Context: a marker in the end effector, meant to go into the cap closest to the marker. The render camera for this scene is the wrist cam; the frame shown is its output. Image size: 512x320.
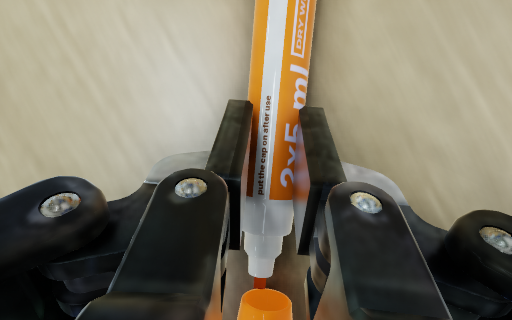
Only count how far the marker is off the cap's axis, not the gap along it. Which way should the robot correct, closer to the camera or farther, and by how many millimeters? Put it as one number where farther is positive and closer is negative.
-2 mm
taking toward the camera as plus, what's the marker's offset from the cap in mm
-2 mm
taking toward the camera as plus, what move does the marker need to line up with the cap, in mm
+2 mm
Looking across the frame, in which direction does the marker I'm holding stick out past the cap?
To the left.
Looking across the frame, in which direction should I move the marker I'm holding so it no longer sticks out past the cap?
To the right.
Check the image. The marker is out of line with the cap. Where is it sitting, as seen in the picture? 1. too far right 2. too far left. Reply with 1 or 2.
2
